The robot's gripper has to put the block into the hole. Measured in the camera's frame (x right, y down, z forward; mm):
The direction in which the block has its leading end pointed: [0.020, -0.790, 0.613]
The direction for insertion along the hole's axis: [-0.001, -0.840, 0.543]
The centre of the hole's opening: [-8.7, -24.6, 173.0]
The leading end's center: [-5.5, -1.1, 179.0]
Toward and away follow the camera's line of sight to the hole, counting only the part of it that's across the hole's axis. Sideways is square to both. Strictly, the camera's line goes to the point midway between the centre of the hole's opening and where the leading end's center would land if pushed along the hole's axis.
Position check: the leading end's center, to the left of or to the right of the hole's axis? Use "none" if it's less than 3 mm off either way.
Right
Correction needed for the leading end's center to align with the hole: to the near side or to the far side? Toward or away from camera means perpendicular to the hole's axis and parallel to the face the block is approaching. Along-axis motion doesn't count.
Near side
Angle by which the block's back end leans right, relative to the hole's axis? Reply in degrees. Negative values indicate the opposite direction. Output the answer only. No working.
-1.5
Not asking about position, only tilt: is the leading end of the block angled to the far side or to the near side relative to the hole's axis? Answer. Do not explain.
Far side
